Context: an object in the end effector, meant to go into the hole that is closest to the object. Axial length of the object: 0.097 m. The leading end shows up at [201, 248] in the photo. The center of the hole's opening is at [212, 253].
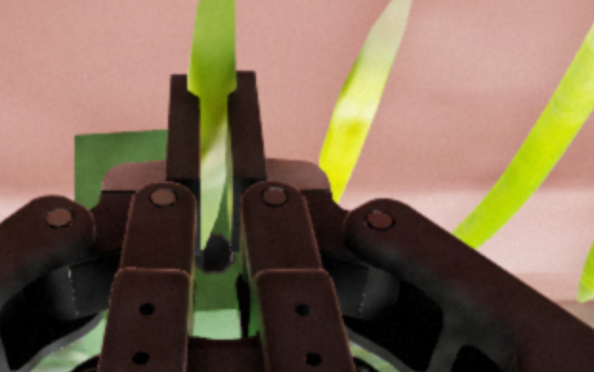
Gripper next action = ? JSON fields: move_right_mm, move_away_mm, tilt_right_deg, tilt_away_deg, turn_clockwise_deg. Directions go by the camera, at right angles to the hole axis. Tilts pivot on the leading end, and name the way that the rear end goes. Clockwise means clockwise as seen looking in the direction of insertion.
{"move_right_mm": 3.0, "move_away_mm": -0.4, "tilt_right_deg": -1, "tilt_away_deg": -12, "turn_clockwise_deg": 0}
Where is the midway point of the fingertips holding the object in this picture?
[211, 112]
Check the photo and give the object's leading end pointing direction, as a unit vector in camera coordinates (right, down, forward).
[-0.03, 0.65, 0.76]
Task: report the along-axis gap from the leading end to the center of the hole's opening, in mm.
2
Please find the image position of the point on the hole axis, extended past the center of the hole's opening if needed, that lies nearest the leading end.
[212, 250]
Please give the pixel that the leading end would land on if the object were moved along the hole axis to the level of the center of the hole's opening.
[201, 251]
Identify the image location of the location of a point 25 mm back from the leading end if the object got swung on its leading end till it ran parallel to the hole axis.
[202, 206]
